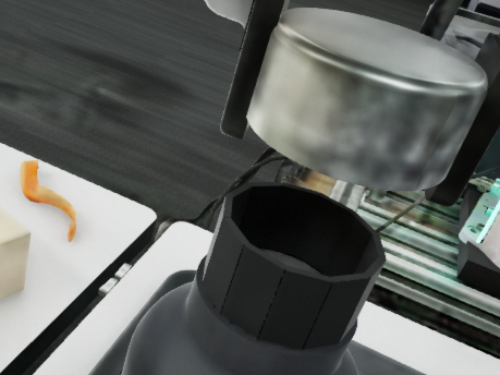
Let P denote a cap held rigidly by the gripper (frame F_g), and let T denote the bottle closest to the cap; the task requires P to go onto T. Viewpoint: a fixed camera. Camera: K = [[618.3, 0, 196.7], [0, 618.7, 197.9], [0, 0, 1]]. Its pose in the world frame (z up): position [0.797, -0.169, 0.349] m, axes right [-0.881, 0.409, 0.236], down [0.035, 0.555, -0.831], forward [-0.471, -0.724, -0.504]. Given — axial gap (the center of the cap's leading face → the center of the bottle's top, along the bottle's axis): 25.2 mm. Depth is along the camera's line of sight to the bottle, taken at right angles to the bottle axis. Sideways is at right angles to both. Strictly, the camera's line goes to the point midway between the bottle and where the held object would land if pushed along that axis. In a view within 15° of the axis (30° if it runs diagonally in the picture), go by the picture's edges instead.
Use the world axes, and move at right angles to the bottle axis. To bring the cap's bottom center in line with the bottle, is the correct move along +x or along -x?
+x

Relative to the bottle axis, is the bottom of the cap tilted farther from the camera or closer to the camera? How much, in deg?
Farther, 0.7°

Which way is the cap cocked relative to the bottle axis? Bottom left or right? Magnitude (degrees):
Right, 1.4°
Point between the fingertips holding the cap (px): (331, 162)
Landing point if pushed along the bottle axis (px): (311, 220)

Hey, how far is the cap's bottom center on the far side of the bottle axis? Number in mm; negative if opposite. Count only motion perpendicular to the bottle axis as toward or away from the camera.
+4.2
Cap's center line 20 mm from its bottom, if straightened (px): (376, 59)
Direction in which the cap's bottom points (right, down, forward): [-0.21, 0.83, 0.51]

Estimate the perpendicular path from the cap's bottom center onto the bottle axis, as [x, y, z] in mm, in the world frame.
[3.7, 2.2, 0.0]

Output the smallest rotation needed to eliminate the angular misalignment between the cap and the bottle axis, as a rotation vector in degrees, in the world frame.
[0, -1, 0]
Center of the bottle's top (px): (304, 226)
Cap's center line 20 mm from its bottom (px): (374, 58)

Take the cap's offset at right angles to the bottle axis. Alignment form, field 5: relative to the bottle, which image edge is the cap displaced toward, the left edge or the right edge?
Right edge

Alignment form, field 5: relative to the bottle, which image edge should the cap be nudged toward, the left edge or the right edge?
Left edge
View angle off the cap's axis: 68.7°

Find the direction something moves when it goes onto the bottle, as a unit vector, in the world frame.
[0.00, 0.00, -1.00]
